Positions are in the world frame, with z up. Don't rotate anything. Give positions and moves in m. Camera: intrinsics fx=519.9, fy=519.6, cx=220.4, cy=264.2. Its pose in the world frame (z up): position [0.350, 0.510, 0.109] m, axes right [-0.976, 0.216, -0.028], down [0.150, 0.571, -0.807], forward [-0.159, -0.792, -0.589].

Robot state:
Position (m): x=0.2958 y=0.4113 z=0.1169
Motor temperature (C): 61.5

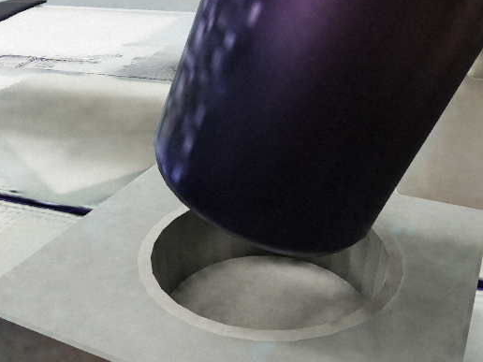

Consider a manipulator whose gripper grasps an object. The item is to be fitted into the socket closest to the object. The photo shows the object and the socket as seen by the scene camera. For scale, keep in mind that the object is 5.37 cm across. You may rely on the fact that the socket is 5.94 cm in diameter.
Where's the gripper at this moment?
x=0.2958 y=0.4113 z=0.1169
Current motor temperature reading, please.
61.5 C
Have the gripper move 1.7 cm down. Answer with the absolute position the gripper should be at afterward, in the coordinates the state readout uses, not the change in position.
x=0.2958 y=0.4113 z=0.0999
